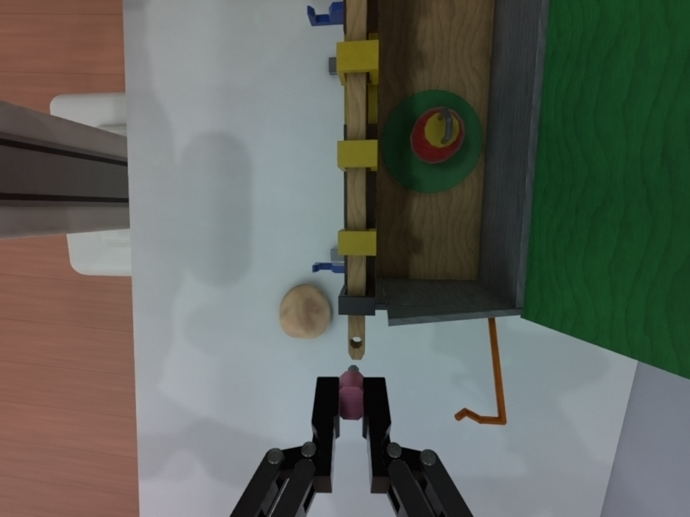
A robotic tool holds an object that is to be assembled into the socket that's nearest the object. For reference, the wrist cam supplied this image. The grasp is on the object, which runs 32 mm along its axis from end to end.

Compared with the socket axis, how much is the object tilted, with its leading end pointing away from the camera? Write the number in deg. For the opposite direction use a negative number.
5.5

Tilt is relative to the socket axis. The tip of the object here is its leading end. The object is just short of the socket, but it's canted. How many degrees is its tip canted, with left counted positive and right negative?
+1.8°

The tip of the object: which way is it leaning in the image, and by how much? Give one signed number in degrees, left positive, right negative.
1.8°
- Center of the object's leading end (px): [353, 366]
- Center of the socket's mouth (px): [356, 342]
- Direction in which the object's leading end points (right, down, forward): [0.06, -0.07, 1.00]
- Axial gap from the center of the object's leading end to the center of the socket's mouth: 0.027 m
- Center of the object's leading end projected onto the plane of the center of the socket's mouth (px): [357, 342]
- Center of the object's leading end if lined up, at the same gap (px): [352, 367]
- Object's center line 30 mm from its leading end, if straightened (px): [347, 407]
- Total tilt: 5.7 degrees
